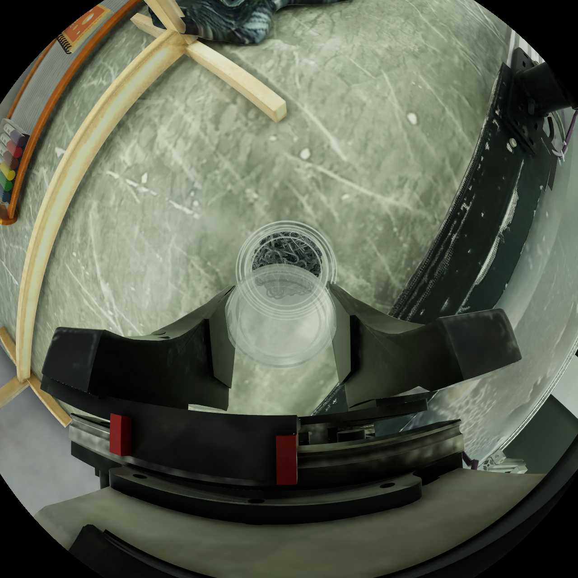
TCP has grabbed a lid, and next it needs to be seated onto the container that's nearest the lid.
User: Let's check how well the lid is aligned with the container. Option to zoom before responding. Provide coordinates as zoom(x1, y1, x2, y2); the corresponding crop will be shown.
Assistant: zoom(190, 170, 400, 380)
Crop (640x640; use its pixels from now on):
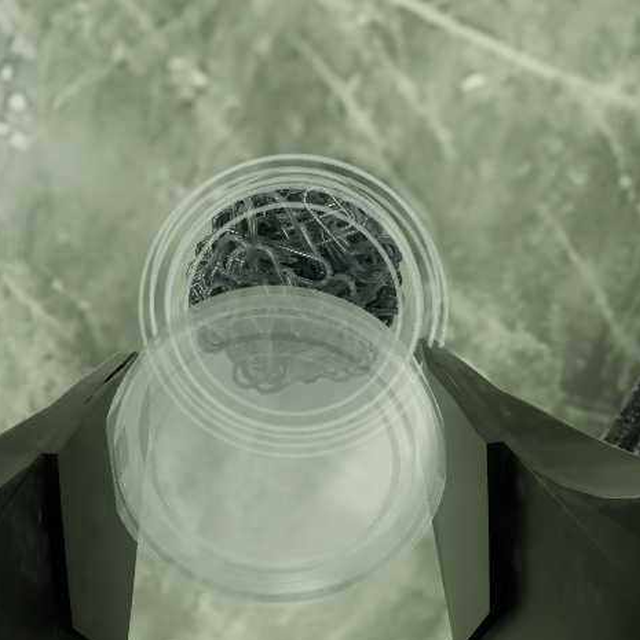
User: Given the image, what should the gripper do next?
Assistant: Tilt the lid's rear end 3.1° to the near side, pivoting on its leading end. Shift the lid 21.8 mm to the near side. Then slide it straight on.
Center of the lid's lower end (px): [276, 442]
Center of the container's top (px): [292, 313]
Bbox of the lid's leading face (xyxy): [118, 284, 435, 572]
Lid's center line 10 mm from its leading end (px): [274, 467]
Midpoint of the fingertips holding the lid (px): [274, 340]
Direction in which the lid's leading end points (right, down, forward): [0.00, -0.33, 0.94]
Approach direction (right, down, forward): [0.01, -0.27, 0.96]
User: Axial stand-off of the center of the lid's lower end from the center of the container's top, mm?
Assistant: Can't tell exactly when looking along the axis: roughly 0 to 13 mm. A side view would help.
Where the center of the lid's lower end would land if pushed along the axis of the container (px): [278, 421]
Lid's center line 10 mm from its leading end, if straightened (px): [273, 464]
